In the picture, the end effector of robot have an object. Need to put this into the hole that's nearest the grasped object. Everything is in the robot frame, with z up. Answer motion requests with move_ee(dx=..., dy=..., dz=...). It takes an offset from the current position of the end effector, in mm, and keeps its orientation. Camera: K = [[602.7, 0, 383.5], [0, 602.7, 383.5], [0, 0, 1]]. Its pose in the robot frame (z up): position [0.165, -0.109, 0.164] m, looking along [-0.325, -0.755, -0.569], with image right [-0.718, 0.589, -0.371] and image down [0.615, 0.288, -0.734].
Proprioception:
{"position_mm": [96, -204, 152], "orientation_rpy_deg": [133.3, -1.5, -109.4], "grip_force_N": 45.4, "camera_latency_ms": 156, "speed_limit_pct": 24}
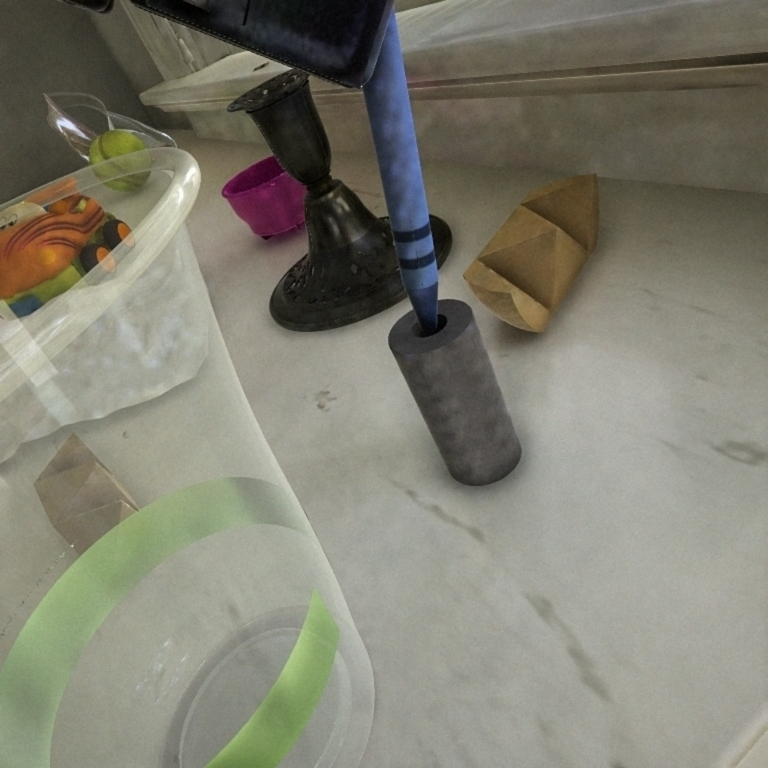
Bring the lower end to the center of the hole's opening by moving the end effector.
move_ee(dx=-3, dy=-4, dz=-2)
